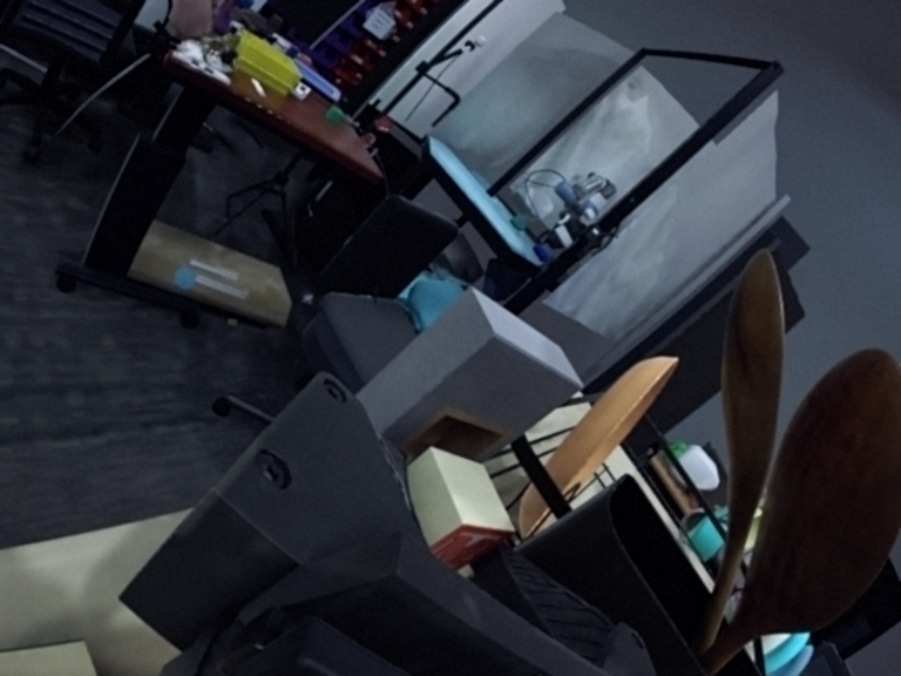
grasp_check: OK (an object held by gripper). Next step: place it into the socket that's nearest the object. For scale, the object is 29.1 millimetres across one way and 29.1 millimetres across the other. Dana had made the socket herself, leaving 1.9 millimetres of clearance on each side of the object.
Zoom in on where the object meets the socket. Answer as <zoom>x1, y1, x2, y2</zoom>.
<zoom>280, 366, 590, 676</zoom>
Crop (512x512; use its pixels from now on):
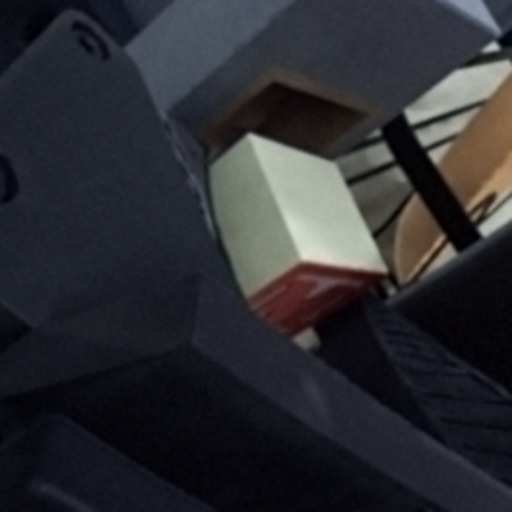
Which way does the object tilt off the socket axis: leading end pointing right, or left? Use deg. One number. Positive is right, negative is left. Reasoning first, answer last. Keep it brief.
Leading end at (244, 184)
30 mm back along its center line: (295, 307)
If it were straight, that would be at (286, 312)
The difference has a component of 10.7 px right
At about 5.14 px/mm, that's 10.7 / 5.14 = 2.1 mm
Its rear end leans asin(2.1 / 30) = 4° that way, so its leading end points left
Answer: -4
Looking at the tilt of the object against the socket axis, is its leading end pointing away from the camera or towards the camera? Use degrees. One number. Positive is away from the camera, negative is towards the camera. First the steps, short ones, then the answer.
If it were straight, the object would be seen about 64° from end-on
It's seen about 61° from end-on
Its rear end leans 64 - 61 = 3° towards the camera, so its leading end points away from the camera
Answer: 3
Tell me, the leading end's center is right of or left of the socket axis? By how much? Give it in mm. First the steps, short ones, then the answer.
Leading end at (244, 184), socket at (272, 139)
Gap along the axis ≈ 8.7 mm
Pushed straight in, it lands at (234, 151)
Its miss has a component of 39.6 px left
Scale that way ≈ 4.56 px/mm
Offset = 39.6 / 4.56 = 8.7 mm
Answer: 8.7 mm left
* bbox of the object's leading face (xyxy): [151, 129, 333, 229]
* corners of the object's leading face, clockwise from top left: (151, 209), (247, 129), (333, 159), (242, 229)
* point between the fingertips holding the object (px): (295, 209)
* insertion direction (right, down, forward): [-0.29, -0.69, 0.66]
